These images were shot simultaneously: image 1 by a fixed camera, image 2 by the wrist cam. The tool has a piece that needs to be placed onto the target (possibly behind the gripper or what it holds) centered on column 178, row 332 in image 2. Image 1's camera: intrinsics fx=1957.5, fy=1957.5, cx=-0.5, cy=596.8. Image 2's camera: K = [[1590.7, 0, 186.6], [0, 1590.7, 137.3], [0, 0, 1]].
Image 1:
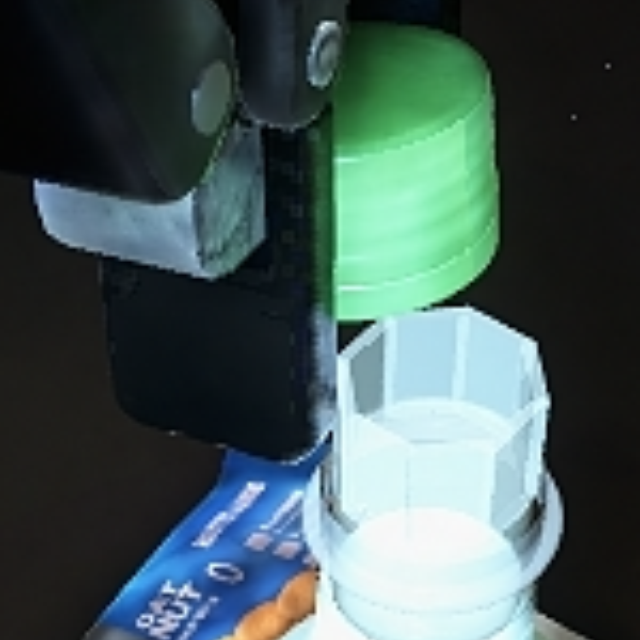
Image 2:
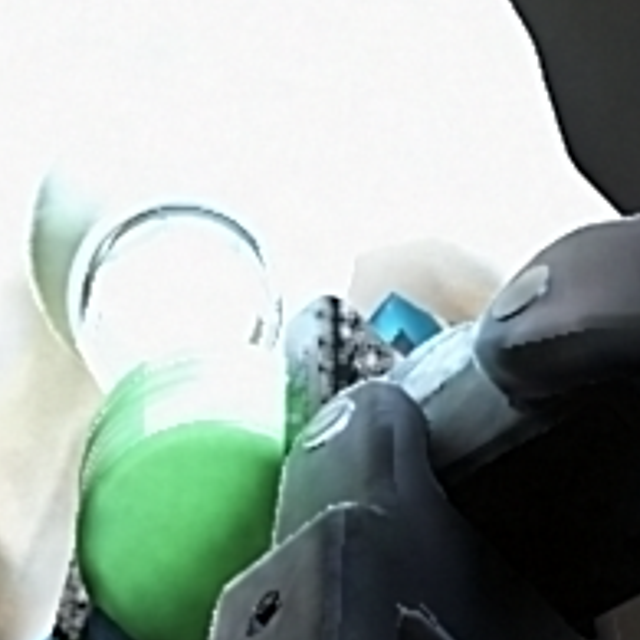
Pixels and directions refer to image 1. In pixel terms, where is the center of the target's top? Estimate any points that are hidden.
[439, 379]

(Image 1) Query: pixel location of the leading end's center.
[359, 245]

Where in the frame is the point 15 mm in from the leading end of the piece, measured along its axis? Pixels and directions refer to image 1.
[349, 104]

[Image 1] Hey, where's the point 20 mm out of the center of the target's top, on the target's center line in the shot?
[450, 219]

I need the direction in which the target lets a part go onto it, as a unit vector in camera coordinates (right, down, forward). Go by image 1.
[0.13, 0.62, 0.77]

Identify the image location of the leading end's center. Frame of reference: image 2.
[216, 464]

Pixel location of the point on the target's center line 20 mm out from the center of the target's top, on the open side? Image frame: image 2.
[173, 376]

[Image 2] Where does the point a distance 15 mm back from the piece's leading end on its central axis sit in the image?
[217, 541]

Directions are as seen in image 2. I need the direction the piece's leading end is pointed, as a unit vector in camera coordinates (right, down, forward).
[0.01, -0.25, 0.97]

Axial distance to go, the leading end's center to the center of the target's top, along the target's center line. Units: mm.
9 mm

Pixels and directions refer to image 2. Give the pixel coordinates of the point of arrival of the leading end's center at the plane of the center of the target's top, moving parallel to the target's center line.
[216, 438]

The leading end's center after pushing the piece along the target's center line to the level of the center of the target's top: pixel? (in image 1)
[357, 316]

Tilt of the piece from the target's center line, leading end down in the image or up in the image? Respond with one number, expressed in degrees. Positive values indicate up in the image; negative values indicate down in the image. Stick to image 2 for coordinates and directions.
10

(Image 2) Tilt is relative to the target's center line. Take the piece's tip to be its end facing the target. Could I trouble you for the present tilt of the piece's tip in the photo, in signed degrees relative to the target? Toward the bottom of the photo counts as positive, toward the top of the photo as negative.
-10°

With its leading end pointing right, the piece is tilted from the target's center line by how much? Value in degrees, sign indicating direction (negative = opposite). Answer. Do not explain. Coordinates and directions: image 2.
-1

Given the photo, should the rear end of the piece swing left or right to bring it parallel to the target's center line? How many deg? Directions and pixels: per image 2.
Left, 1 deg

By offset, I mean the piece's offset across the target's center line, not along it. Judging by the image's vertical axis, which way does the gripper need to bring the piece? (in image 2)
Up

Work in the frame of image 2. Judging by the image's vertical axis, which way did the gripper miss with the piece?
Down
